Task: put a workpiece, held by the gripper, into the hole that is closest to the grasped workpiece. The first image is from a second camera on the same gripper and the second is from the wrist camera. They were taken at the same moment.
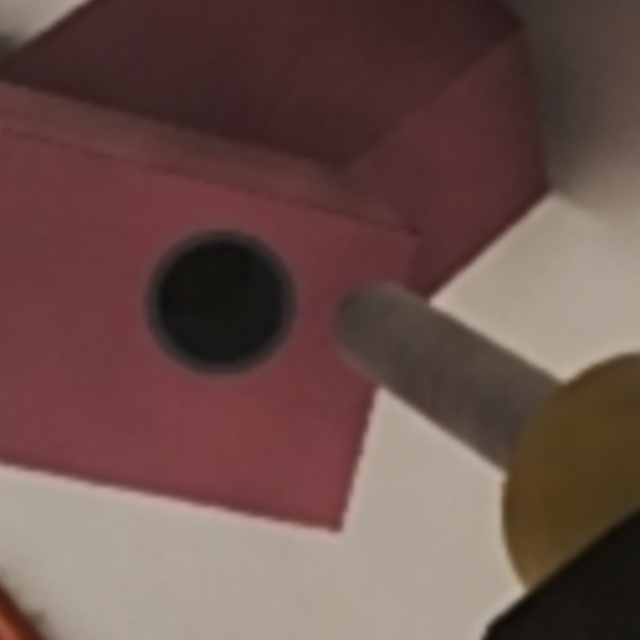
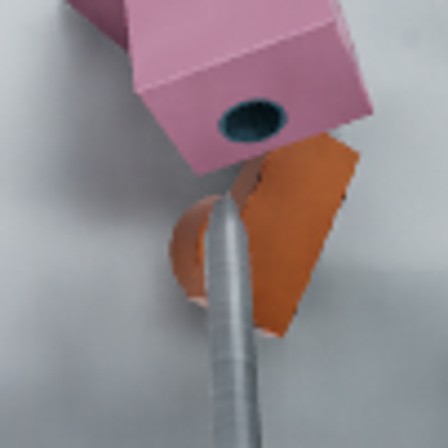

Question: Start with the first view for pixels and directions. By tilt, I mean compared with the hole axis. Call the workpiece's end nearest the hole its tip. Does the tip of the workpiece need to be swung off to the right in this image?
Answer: Yes.
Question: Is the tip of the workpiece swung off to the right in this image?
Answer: No.
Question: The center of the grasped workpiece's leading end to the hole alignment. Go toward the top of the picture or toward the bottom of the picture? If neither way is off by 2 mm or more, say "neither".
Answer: neither
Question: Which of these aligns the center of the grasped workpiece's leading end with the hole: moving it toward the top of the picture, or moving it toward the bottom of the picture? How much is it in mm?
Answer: 0.6 mm down
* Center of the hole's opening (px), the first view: [221, 303]
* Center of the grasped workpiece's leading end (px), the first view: [353, 312]
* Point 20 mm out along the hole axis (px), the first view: [261, 362]
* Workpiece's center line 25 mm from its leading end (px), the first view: [476, 390]
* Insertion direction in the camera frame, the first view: [-0.33, -0.25, 0.91]
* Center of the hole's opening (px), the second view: [252, 121]
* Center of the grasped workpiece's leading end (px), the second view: [223, 199]
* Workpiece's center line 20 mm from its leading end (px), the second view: [230, 329]
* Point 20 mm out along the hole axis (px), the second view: [277, 238]
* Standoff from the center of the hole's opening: 9.3 mm
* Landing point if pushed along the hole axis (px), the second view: [214, 148]
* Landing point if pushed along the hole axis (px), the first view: [331, 287]
